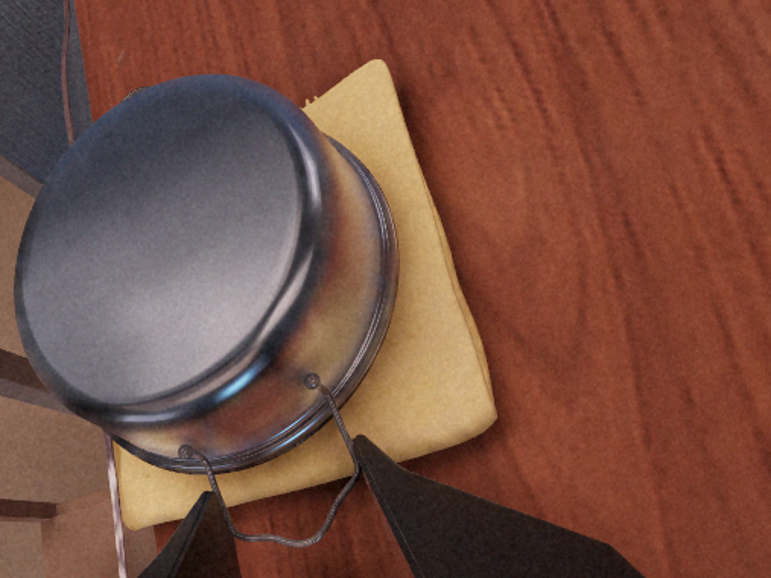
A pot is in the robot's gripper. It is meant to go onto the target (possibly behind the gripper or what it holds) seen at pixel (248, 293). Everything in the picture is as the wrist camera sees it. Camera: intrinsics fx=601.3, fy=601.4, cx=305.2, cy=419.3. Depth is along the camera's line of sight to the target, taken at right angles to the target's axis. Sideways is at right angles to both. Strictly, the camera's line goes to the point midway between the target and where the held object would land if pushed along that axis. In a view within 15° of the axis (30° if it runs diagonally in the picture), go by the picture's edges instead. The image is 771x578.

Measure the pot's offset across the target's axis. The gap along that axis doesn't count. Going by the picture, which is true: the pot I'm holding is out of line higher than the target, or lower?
lower

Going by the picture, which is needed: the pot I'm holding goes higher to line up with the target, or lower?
higher

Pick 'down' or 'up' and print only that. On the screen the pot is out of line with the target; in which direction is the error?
down

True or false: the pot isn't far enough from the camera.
False

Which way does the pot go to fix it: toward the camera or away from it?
Toward the camera, 6.1 mm.

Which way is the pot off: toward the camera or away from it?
Away from the camera, 6.1 mm.
